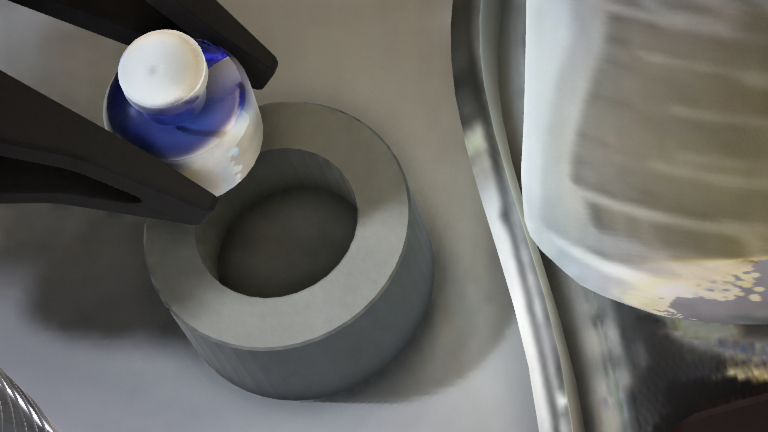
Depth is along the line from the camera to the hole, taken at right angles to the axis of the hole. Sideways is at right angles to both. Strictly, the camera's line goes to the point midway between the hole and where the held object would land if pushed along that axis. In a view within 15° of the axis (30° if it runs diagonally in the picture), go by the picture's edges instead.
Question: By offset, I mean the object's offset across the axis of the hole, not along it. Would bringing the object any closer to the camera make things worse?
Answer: No

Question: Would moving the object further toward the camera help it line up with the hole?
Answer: Yes

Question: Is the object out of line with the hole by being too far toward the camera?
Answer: No

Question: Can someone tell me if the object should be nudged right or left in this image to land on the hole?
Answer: It should be nudged right.

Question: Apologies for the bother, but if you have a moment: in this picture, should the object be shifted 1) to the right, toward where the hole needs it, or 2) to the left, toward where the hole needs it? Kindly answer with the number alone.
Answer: 1

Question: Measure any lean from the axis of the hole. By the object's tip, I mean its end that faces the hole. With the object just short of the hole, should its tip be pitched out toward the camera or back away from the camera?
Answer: Out toward the camera

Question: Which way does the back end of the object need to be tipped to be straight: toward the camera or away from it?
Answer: The back end needs to be tipped away from the camera.

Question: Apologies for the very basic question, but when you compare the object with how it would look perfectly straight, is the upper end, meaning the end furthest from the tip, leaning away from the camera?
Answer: No

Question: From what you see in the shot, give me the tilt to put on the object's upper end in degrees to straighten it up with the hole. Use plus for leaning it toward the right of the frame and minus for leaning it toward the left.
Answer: -2°

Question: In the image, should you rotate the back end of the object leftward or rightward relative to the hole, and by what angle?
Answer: Leftward, 2°
